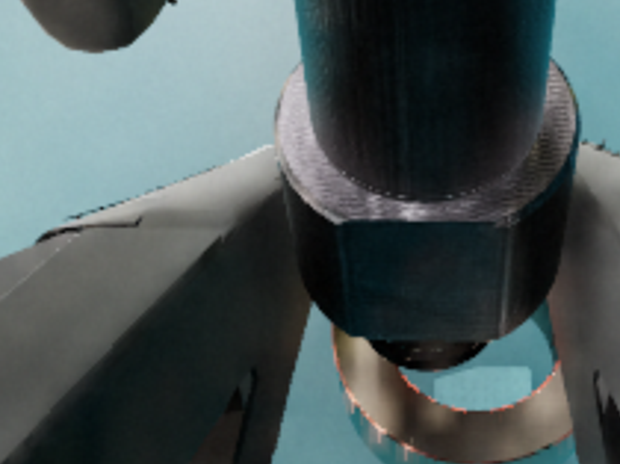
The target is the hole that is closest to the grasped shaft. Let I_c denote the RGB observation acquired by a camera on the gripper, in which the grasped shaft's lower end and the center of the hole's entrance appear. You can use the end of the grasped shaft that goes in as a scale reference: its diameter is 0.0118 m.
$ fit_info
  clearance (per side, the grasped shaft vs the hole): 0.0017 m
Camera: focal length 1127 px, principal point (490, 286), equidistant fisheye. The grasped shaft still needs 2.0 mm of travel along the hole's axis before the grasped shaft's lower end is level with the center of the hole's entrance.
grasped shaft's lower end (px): (427, 316)
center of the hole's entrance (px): (476, 325)
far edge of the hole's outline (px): (479, 246)
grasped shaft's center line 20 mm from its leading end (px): (424, 172)
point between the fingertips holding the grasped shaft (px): (430, 199)
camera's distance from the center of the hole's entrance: 9.7 cm
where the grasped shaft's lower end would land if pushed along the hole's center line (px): (427, 326)
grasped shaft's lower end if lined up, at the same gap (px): (477, 316)
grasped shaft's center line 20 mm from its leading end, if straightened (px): (427, 197)
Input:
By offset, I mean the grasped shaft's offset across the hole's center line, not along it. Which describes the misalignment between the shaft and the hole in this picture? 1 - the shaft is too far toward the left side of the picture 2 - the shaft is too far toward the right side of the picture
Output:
1
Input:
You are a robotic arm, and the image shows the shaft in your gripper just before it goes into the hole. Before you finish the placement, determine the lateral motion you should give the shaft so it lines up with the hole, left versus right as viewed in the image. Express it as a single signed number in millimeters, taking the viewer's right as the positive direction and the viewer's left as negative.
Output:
+4.2 mm
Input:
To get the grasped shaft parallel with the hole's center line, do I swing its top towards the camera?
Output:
yes
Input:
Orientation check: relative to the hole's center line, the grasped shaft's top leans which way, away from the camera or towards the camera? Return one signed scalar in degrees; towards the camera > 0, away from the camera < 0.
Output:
-6
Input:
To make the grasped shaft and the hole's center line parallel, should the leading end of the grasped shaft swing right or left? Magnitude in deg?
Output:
1° left
